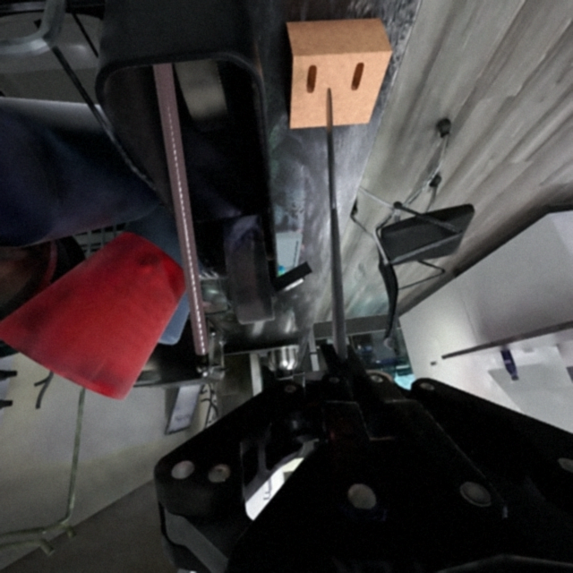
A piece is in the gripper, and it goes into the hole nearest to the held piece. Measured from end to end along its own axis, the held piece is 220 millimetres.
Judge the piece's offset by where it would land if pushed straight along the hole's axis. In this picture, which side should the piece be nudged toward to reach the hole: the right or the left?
It should be nudged toward the left.
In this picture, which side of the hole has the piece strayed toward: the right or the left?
It has strayed toward the right.
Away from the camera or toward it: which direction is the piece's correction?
Away from the camera.
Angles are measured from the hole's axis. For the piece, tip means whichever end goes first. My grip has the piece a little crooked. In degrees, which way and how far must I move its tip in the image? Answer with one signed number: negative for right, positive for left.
7.6°
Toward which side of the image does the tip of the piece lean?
Right
